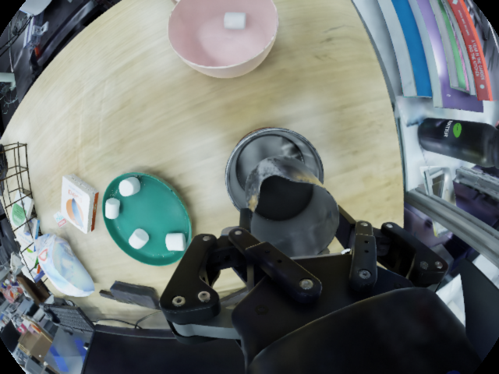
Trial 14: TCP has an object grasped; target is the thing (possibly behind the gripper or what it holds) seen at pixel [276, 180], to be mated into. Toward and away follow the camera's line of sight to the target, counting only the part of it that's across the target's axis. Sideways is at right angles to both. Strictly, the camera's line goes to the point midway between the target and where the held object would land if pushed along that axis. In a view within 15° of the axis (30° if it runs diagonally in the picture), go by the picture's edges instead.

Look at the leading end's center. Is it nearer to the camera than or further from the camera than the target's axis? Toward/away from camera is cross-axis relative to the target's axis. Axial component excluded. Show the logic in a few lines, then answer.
Leading end at [280, 190], target at [276, 180]
Gap along the axis ≈ 1.6 mm
Pushed straight in, it lands at [280, 189]
Its miss has a component of 10.3 px further from the camera
Scale that way ≈ 0.85 px/mm
Offset = 10.3 / 0.85 = 12.1 mm
=> further

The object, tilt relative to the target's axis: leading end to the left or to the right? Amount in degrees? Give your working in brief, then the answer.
Leading end at [280, 190]
50 mm back along its center line: [288, 207]
If it were straight, that would be at [288, 207]
The difference has a component of 0.1 px to the left
At about 1.12 px/mm, that's 0.1 / 1.12 = 0.1 mm
Its rear end leans asin(0.1 / 50) = 0° that way
=> 0°

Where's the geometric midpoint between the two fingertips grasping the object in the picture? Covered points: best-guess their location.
[289, 213]

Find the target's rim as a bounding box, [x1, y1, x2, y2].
[226, 130, 322, 223]

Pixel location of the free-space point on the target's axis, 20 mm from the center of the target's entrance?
[278, 185]

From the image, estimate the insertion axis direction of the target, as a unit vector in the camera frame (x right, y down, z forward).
[0.00, -0.30, 0.95]

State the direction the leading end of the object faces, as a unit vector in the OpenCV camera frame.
[0.00, -0.30, 0.95]

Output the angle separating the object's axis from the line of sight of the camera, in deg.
20°
